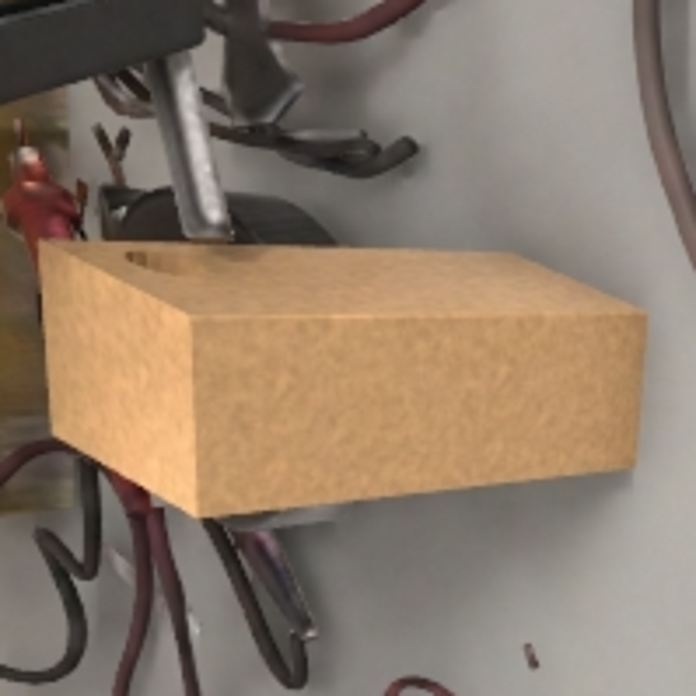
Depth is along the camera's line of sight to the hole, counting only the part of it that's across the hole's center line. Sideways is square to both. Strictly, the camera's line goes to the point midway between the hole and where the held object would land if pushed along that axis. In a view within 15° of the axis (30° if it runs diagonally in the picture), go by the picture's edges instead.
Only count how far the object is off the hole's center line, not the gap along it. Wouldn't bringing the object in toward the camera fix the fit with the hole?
Yes
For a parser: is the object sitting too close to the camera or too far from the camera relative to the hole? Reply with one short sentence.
It is too far from the camera.
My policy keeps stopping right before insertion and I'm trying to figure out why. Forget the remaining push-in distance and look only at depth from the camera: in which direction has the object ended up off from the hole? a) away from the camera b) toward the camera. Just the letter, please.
a
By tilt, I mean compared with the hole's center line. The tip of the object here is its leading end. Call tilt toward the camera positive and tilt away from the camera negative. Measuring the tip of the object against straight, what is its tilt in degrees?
+8°
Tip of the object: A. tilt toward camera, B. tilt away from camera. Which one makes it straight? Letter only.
B
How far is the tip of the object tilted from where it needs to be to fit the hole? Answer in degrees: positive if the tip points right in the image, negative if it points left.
+10°
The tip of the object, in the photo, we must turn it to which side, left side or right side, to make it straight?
left
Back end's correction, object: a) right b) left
a
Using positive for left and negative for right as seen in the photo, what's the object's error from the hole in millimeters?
-6 mm
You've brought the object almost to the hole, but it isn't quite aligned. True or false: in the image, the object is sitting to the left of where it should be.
False
